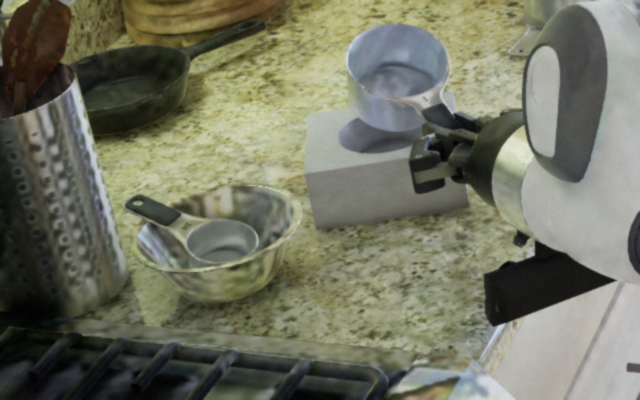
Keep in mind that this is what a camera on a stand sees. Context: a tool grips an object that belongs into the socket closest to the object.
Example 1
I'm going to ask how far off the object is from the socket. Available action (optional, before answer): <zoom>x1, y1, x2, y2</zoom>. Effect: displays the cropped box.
<zoom>270, 0, 520, 250</zoom>
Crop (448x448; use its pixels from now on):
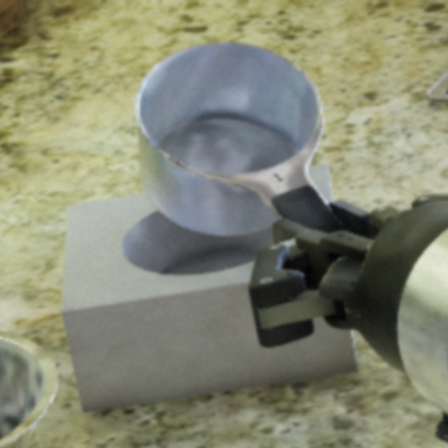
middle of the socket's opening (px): (208, 233)
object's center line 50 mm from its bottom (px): (229, 101)
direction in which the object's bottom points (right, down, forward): [-0.01, 0.64, 0.77]
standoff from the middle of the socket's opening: 21.9 mm
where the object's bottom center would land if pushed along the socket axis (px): (231, 216)
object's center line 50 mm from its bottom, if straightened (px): (206, 79)
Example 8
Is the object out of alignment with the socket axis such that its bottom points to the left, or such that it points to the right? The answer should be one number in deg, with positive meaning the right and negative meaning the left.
-10
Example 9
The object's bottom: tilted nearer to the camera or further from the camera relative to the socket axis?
further
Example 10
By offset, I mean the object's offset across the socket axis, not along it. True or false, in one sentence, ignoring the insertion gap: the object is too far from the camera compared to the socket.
True, it is too far from the camera.
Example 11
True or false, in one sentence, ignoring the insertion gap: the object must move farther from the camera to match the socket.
False, it must not move farther from the camera.
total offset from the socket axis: 17.8 mm
